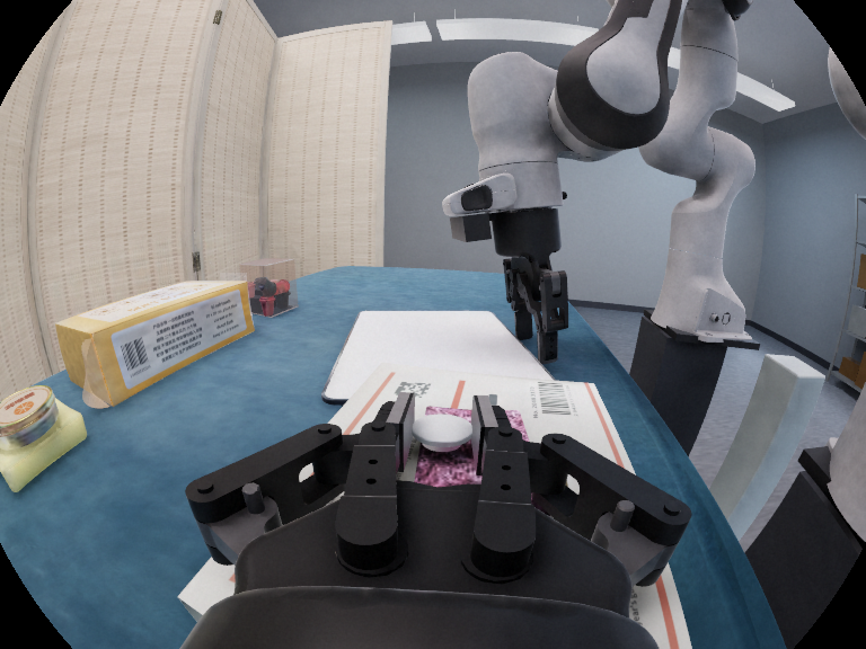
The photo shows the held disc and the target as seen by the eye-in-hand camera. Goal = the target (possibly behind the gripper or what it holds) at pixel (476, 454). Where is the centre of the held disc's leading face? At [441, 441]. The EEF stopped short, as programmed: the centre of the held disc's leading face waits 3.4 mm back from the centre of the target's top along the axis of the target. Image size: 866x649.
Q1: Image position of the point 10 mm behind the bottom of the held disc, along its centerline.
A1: [442, 423]
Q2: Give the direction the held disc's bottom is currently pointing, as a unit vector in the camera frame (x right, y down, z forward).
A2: [-0.03, 0.99, 0.16]
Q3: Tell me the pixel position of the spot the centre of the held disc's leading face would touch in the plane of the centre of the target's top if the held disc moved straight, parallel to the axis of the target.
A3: [441, 447]
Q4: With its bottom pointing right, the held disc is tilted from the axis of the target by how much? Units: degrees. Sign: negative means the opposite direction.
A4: 1
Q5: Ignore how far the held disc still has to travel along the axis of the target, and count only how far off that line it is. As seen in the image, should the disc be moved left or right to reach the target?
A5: Right
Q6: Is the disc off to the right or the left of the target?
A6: It's off to the left.
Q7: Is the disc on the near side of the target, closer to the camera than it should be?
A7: No
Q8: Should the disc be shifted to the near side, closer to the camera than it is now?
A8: Yes
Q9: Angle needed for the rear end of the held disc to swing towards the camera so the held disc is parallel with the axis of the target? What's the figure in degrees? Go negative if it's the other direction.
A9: 8
